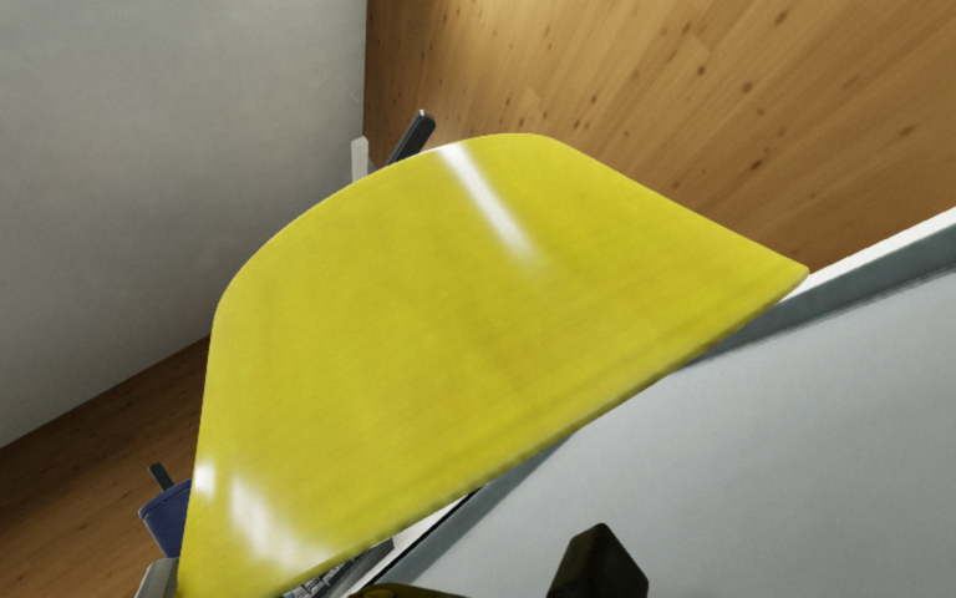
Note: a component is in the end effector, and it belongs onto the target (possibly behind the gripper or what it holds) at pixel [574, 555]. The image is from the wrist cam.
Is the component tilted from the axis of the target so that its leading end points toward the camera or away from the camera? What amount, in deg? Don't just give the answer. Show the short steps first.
If it were straight, the component would be seen about 84° from end-on
It's seen about 87° from end-on
Its back end leans 87 - 84 = 3° away from the camera, so its leading end points toward the camera
Answer: toward, 3°
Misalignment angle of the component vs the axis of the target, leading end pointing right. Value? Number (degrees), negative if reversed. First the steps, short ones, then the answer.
Leading end at (505, 435)
50 mm back along its center line: (428, 294)
If it were straight, that would be at (408, 305)
The difference has a component of 22.7 px right
At about 3.14 px/mm, that's 22.7 / 3.14 = 7.2 mm
Its back end leans asin(7.2 / 50) = 8° that way, so its leading end points left
Answer: -8
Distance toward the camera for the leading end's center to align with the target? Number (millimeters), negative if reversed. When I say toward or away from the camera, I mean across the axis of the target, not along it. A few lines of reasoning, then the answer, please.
Leading end at (505, 435), target at (574, 555)
Gap along the axis ≈ 39.6 mm
Pushed straight on, it lands at (589, 549)
Its miss has a component of 4.6 px toward the camera
Scale that way ≈ 1.31 px/mm
Offset = 4.6 / 1.31 = 3.5 mm
Answer: -3.5
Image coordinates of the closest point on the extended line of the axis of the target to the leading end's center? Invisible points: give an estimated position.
(492, 443)
